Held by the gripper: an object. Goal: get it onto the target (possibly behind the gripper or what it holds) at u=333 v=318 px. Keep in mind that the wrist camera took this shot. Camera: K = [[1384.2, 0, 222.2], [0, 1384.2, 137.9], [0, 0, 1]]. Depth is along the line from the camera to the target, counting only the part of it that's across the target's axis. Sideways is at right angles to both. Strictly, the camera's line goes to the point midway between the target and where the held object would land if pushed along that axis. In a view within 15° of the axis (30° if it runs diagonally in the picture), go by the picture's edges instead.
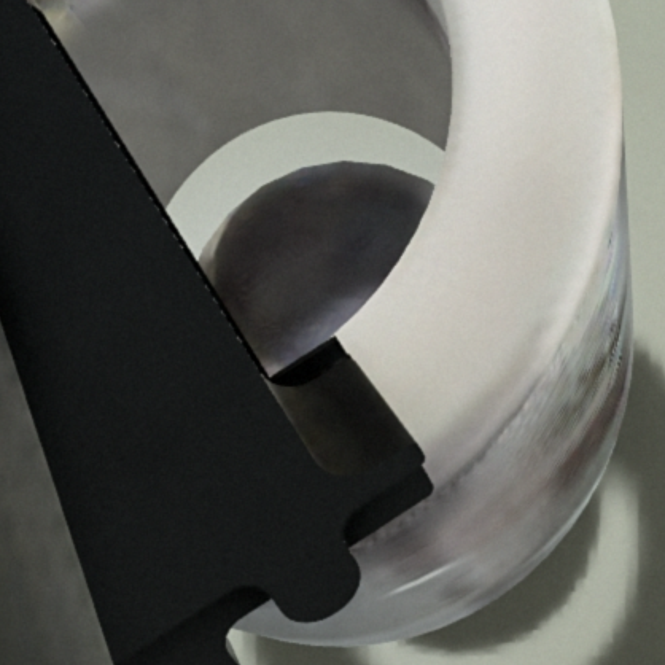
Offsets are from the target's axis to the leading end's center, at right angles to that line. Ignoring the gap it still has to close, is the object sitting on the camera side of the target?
Yes
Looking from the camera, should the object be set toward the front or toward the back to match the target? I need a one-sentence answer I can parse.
It should be set toward the back.
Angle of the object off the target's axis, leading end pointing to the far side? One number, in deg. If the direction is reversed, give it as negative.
1
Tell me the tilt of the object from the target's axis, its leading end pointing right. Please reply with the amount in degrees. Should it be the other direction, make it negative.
1
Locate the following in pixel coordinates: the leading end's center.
[323, 305]
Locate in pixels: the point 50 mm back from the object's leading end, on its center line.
[264, 217]
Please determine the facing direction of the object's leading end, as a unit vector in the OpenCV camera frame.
[0.25, 0.38, 0.89]
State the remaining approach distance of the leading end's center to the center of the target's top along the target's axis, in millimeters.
15.3 mm
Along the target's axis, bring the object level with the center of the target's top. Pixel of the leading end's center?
[336, 328]
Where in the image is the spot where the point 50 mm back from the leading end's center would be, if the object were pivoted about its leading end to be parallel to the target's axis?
[266, 211]
